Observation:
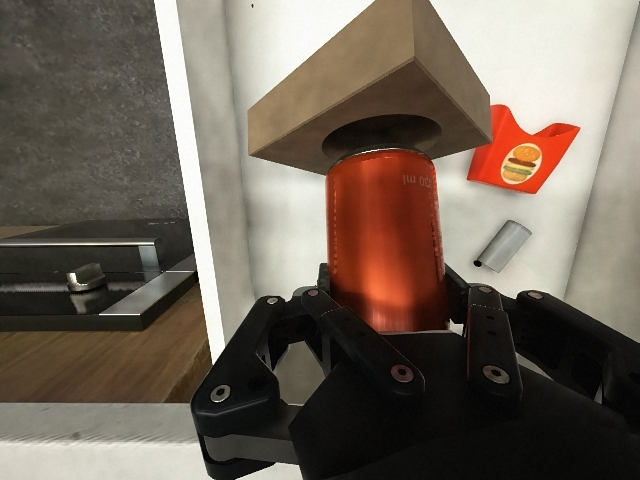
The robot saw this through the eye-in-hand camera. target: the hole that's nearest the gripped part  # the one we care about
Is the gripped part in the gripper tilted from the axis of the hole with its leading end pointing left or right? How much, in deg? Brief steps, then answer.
Leading end at x=376, y=163
50 mm back along its center line: x=381, y=242
If it were straight, that would be at x=379, y=243
The difference has a component of 1.8 px right
At about 1.68 px/mm, that's 1.8 / 1.68 = 1.1 mm
Its back end leans asin(1.1 / 50) = 1° that way, so its leading end points left
So: 1 degree left
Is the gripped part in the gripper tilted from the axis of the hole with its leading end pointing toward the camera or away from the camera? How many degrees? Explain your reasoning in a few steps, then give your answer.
If it were straight, the gripped part would be seen about 71° from end-on
It's seen about 66° from end-on
Its back end leans 71 - 66 = 5° toward the camera, so its leading end points away from the camera
So: 5 degrees away
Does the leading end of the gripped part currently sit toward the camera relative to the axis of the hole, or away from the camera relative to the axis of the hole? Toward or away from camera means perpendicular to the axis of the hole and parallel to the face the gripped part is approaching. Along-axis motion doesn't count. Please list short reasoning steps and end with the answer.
Leading end at x=376, y=163, hole at x=378, y=144
Gap along the axis ≈ 6.9 mm
Pushed straight in, it lands at x=376, y=153
Its miss has a component of 7.7 px away from the camera
Scale that way ≈ 0.64 px/mm
Offset = 7.7 / 0.64 = 12.0 mm
So: Away
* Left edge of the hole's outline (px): x=322, y=151
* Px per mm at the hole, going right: 1.8
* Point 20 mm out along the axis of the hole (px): x=380, y=178
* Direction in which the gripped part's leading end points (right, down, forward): [-0.03, -0.99, 0.14]
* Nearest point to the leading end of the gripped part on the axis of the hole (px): x=379, y=156
